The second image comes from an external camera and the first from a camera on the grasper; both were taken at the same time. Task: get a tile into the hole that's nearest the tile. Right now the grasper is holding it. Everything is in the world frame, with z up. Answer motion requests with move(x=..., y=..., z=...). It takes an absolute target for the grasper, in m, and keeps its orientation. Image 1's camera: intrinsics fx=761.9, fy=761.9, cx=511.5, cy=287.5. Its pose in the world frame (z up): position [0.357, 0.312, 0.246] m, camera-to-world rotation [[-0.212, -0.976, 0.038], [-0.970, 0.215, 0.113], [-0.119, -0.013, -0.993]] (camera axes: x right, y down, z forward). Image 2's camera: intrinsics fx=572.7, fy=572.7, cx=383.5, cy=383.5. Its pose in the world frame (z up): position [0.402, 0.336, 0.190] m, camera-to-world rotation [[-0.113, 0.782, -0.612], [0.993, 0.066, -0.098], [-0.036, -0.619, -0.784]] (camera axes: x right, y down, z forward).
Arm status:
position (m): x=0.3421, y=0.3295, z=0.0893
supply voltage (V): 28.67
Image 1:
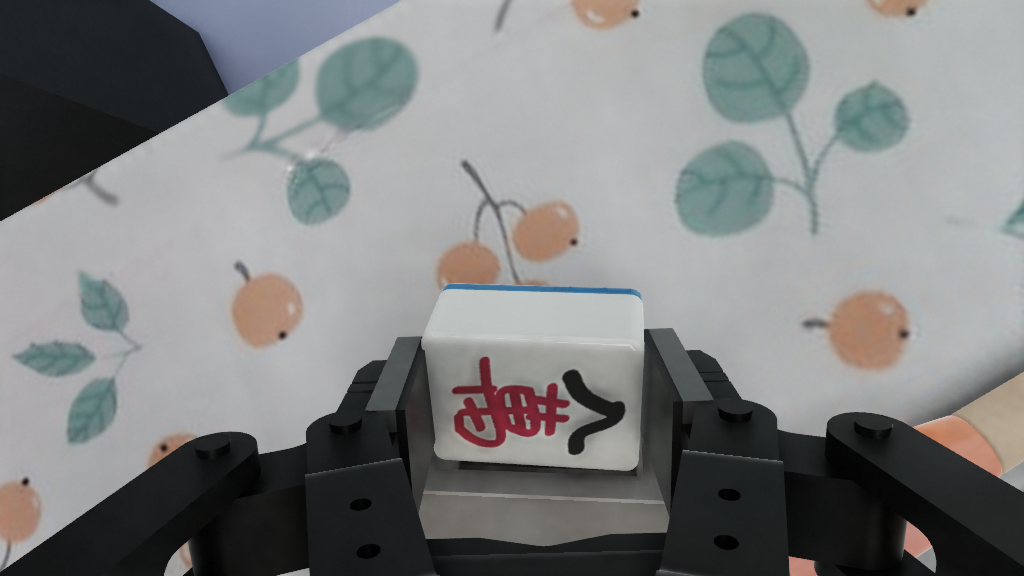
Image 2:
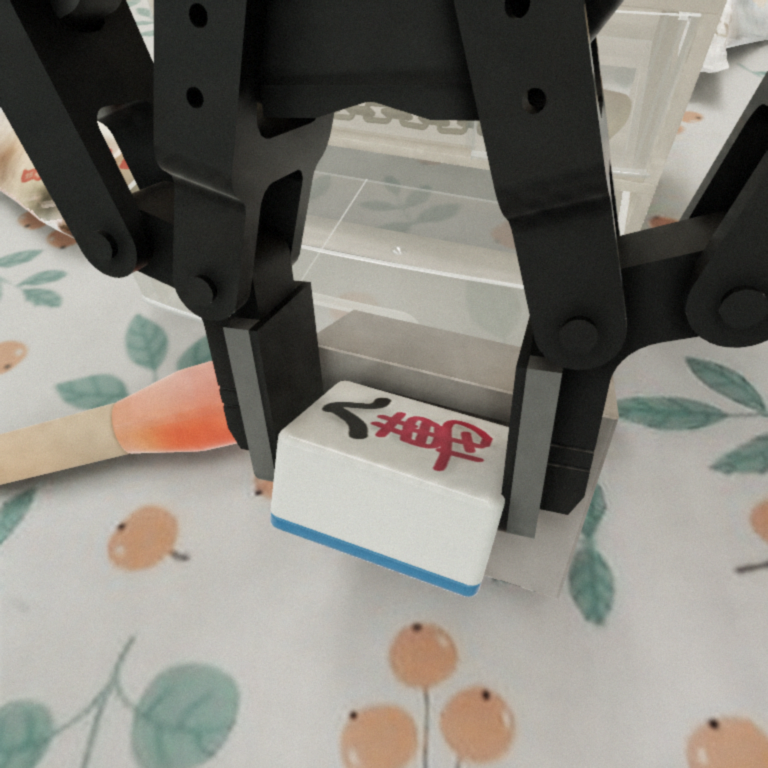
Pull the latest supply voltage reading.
28.67 V
